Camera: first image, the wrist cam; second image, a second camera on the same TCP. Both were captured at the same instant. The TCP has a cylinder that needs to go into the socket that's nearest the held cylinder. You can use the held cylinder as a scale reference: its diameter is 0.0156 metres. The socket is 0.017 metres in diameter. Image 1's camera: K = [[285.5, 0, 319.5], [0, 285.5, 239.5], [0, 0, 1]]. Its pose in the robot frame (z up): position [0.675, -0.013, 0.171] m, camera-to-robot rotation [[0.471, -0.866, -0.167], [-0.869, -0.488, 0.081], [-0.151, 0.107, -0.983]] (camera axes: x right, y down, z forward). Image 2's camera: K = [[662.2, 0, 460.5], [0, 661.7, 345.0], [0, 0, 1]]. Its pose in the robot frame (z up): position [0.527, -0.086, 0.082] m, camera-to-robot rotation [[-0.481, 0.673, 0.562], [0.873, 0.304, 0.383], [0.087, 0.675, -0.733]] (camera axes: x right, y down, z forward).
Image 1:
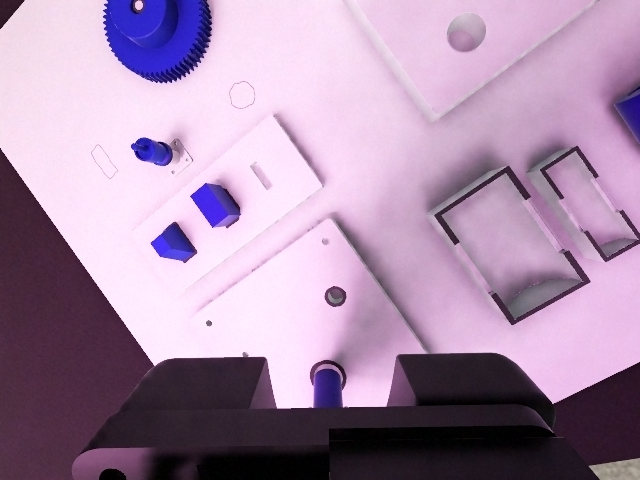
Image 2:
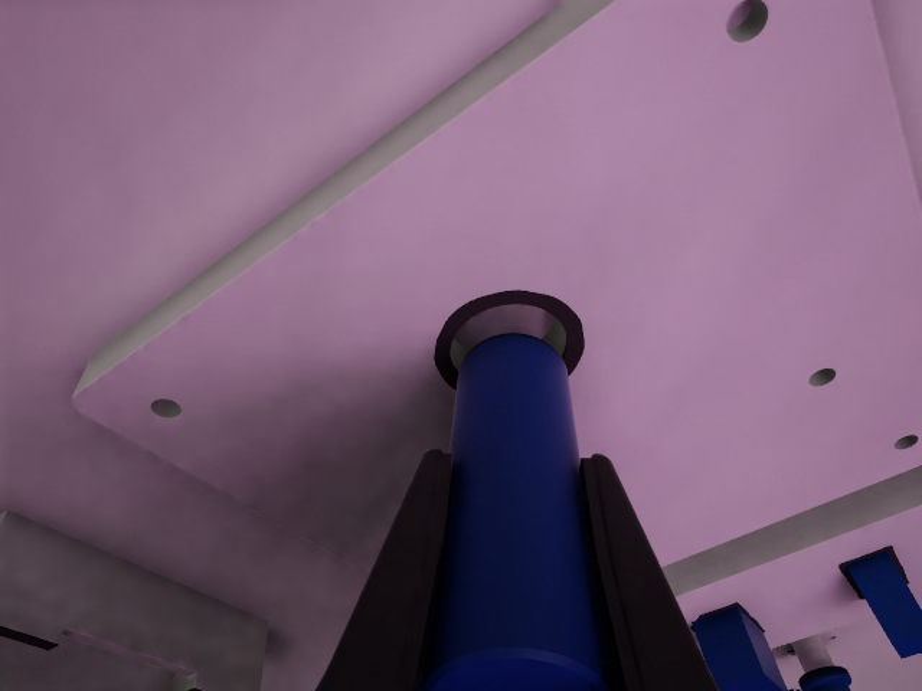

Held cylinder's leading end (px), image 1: (327, 378)
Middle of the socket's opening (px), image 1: (328, 377)
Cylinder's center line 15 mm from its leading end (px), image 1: (327, 400)
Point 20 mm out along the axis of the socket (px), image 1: (323, 399)
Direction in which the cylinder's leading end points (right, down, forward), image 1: [0.00, -0.32, 0.95]
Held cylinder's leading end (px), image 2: (512, 379)
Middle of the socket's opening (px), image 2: (508, 350)
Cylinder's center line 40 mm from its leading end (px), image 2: (515, 618)
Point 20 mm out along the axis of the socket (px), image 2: (531, 460)
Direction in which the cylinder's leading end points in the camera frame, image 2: [0.06, -0.50, 0.87]
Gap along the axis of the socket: 4.1 mm
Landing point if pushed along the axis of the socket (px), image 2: (508, 359)
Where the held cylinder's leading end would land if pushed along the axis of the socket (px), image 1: (328, 374)
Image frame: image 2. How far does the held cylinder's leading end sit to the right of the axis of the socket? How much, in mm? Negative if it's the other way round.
-0.3
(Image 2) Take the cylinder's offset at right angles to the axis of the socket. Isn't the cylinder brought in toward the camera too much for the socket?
No
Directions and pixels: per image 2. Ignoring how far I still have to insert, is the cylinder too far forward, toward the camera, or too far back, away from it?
It's too far back.
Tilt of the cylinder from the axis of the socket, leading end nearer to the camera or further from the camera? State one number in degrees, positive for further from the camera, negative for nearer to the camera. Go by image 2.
14
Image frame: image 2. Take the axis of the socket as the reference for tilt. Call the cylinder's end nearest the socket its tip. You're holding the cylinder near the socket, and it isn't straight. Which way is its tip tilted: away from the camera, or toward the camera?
away
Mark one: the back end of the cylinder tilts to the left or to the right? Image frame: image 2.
left
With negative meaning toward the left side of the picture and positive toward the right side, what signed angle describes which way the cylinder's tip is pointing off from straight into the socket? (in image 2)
+6°
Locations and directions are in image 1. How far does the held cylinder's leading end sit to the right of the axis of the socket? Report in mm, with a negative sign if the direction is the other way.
-0.5
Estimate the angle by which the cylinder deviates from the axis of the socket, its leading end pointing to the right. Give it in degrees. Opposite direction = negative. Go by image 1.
-11
